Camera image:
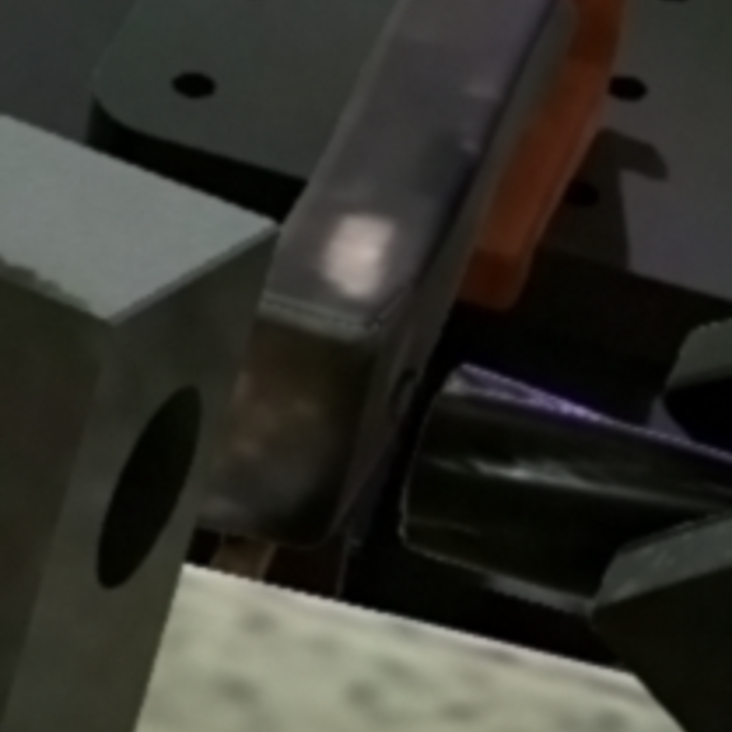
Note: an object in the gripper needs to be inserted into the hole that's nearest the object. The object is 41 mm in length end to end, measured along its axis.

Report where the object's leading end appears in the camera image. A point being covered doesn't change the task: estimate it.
(426, 452)
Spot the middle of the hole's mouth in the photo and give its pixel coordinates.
(149, 487)
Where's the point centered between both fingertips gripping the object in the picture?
(722, 550)
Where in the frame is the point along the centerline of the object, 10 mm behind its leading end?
(543, 491)
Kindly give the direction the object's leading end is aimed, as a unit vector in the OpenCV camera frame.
[-0.92, -0.31, 0.22]
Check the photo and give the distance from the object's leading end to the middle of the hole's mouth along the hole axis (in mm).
19.2
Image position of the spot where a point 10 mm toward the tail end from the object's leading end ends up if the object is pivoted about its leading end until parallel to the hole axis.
(539, 497)
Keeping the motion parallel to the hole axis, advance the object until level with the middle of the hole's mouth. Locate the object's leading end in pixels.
(212, 366)
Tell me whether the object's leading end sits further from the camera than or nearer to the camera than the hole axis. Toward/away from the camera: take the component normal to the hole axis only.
Further
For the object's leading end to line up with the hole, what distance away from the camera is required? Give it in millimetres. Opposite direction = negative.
-3.7
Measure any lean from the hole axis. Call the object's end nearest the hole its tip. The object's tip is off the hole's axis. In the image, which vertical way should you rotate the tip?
Up
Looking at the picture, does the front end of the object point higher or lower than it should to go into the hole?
lower
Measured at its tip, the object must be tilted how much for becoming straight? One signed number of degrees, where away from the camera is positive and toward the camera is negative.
+3.7°
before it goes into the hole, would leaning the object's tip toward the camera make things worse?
yes
